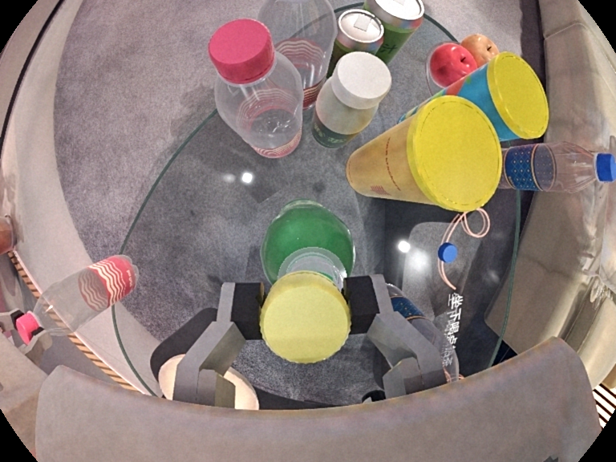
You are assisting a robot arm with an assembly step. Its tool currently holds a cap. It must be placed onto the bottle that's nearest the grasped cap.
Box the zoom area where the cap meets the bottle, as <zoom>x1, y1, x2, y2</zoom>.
<zoom>200, 250, 360, 410</zoom>
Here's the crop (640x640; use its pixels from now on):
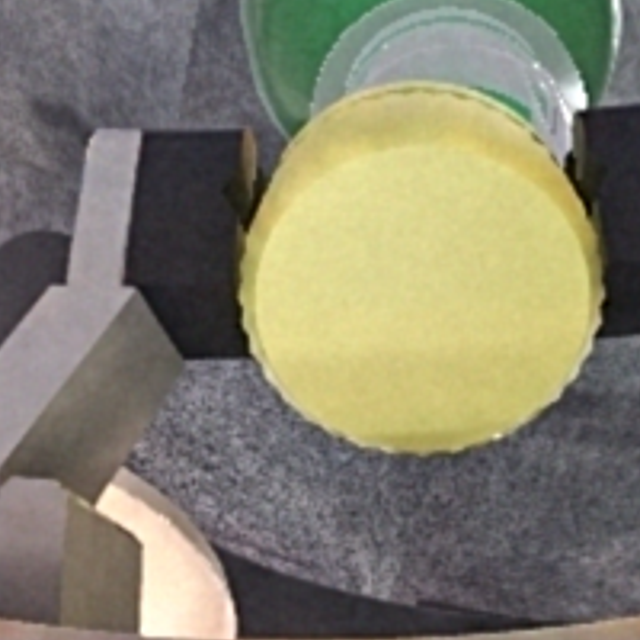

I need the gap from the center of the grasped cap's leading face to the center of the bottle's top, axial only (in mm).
5 mm

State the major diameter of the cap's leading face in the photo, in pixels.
311 px

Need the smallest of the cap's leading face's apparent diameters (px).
292 px

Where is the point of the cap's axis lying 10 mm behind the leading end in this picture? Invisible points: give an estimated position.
(420, 269)

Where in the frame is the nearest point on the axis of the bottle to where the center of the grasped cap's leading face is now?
(462, 205)

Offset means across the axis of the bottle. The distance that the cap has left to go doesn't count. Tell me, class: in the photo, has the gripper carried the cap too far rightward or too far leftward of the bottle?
It has carried it too far leftward.

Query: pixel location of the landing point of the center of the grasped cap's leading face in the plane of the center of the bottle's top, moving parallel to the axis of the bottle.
(416, 213)

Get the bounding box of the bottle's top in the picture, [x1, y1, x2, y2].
[334, 67, 581, 291]

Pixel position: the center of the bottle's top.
(459, 185)

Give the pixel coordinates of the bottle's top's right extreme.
(582, 169)

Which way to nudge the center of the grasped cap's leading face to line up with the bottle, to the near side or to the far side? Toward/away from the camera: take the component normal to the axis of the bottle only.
near side

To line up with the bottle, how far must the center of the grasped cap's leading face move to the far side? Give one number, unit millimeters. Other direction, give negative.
-3

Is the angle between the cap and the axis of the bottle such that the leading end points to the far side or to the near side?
far side

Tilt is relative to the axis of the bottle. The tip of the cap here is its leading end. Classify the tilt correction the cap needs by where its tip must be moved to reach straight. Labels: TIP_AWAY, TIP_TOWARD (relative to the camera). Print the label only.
TIP_TOWARD

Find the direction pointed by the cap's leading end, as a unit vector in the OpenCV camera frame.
[-0.03, 0.00, 1.00]

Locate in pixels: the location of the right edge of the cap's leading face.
(572, 215)

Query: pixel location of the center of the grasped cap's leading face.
(418, 234)
